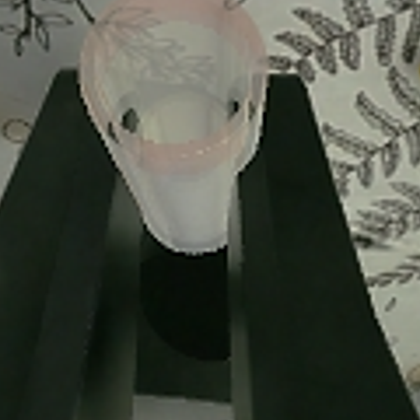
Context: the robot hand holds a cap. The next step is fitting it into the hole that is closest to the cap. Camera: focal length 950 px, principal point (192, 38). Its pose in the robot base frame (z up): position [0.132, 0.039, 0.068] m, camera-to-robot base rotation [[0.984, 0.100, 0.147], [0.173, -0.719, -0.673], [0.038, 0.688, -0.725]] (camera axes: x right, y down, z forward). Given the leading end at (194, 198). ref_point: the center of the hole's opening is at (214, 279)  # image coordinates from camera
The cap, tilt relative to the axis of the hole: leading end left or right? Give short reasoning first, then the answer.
Leading end at (194, 198)
30 mm back along its center line: (181, 115)
If it were straight, that would be at (268, 85)
The difference has a component of 85.7 px left
At about 13.71 px/mm, that's 85.7 / 13.71 = 6.3 mm
Its back end leans asin(6.3 / 30) = 12° that way, so its leading end points right
Final answer: right
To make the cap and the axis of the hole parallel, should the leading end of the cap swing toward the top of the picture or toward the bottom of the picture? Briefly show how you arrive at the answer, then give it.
Leading end at (194, 198)
30 mm back along its center line: (181, 115)
If it were straight, that would be at (268, 85)
The difference has a component of 31.9 px toward the bottom of the picture
At about 13.02 px/mm, that's 31.9 / 13.02 = 2.5 mm
Its back end leans asin(2.5 / 30) = 5° that way, so its leading end points toward the top of the picture
Final answer: down
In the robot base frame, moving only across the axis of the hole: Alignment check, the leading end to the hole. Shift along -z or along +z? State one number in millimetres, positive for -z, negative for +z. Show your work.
Move right ≈ 3.4 mm, along [1.00, 0.01, -0.03]
Move toward the bottom of the picture ≈ 6.5 mm, along [0.03, -0.36, 0.93]
z: 3.4 × -0.03 + 6.5 × 0.93 = 5.9 mm
Final answer: -5.9
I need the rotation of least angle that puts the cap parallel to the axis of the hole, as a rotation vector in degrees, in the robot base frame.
[-5, 4, -11]
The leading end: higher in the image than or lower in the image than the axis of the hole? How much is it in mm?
6.5 mm higher
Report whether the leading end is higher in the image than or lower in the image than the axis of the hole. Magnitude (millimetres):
6.5 mm higher
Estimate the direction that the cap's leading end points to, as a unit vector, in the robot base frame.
[0.21, -0.88, -0.43]
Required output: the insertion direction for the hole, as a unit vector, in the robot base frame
[0.00, -0.93, -0.36]
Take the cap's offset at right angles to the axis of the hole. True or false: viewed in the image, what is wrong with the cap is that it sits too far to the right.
False
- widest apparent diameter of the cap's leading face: 110 px
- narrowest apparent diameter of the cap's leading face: 108 px
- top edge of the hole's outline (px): (213, 202)
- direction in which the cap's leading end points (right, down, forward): [0.03, 0.35, 0.94]
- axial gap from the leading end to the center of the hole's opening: 7.5 mm
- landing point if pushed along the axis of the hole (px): (182, 217)
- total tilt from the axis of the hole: 13°
